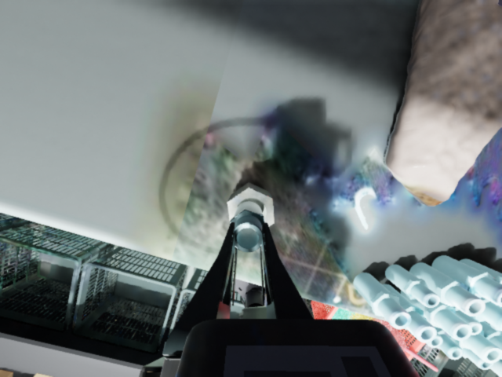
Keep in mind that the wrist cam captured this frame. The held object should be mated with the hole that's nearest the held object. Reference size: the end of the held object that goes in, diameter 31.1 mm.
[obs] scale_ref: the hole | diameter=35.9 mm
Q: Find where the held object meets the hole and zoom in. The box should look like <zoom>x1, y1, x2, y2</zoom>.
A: <zoom>190, 180, 290, 280</zoom>
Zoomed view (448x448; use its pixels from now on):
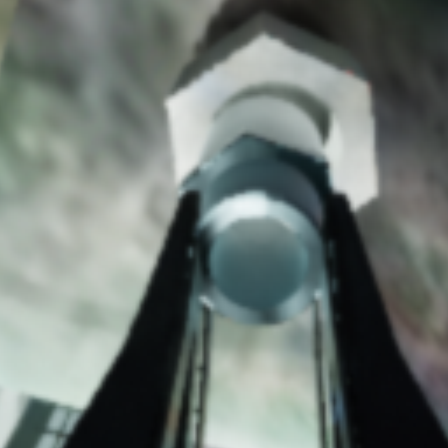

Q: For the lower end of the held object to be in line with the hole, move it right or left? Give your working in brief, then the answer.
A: Leading end at (263, 154), hole at (273, 148)
Gap along the axis ≈ 0.6 mm
Pushed straight in, it lands at (263, 153)
Its miss has a component of 10.6 px left
Scale that way ≈ 3.8 px/mm
Offset = 10.6 / 3.8 = 2.8 mm
Answer: Right
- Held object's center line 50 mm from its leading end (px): (259, 236)
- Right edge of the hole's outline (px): (342, 145)
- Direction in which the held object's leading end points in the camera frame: [0.00, -0.15, 0.99]
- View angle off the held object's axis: 18 deg
